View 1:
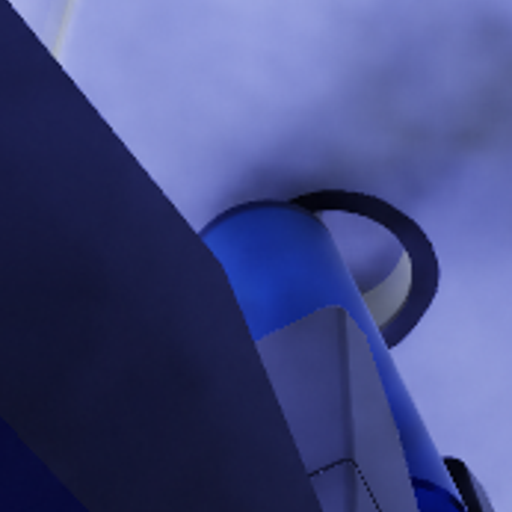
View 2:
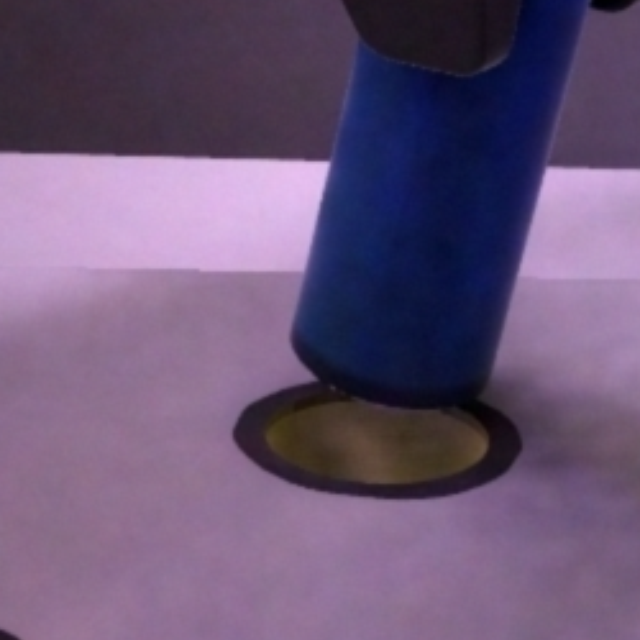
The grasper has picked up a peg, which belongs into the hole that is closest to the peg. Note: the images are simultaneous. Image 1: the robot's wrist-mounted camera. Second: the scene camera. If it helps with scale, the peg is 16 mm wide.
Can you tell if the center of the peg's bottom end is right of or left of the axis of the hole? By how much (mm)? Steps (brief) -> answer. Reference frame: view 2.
Leading end at (389, 358), hole at (377, 435)
Gap along the axis ≈ 2.9 mm
Pushed straight in, it lands at (387, 393)
Its miss has a component of 8.0 px right
Scale that way ≈ 12.98 px/mm
Offset = 8.0 / 12.98 = 0.6 mm
Answer: right, 0.6 mm
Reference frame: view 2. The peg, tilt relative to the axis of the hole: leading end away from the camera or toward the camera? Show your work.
If it were straight, the peg would be seen about 66° from end-on
It's seen about 60° from end-on
Its back end leans 66 - 60 = 6° toward the camera, so its leading end points away from the camera
Answer: away
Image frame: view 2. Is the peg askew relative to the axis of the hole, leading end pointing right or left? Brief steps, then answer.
Leading end at (389, 358)
20 mm back along its center line: (445, 137)
If it were straight, that would be at (402, 118)
The difference has a component of 43.0 px right
At about 13.22 px/mm, that's 43.0 / 13.22 = 3.3 mm
Its back end leans asin(3.3 / 20) = 9° that way, so its leading end points left
Answer: left
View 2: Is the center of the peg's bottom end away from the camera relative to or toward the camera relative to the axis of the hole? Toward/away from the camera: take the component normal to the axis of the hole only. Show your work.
View 2: leading end at (389, 358), hole at (377, 435)
View 1: leading end at (259, 268), hole at (329, 280)
Let g be the gap along the axis, d the offset away from view 2's camera, and s the offset to the right in view 2
s ≈ 0.6 mm
In view 2 it looks 6.1 mm out along the axis: 0.91 g + 0.42 d = 6.1
In view 1 it looks -6.9 mm across the axis (right is positive): -0.89 d + 0.45 s = -6.9
Solving: g = 3.0 mm, d = 8.1 mm
Answer: away
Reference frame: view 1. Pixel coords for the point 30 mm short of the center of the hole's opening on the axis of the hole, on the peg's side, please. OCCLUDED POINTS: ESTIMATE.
(345, 470)
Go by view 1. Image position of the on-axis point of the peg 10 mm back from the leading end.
(279, 317)
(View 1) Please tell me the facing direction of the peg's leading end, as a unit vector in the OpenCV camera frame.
[-0.18, -0.43, 0.88]
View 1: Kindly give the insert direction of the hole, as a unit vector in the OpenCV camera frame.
[-0.01, -0.53, 0.85]
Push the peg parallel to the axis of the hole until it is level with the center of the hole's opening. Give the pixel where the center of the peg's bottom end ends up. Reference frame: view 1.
(259, 252)
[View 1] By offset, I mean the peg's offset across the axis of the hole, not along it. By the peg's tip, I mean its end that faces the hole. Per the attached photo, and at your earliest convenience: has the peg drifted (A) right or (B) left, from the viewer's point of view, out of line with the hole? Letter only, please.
B
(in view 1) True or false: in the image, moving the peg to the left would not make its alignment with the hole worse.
False
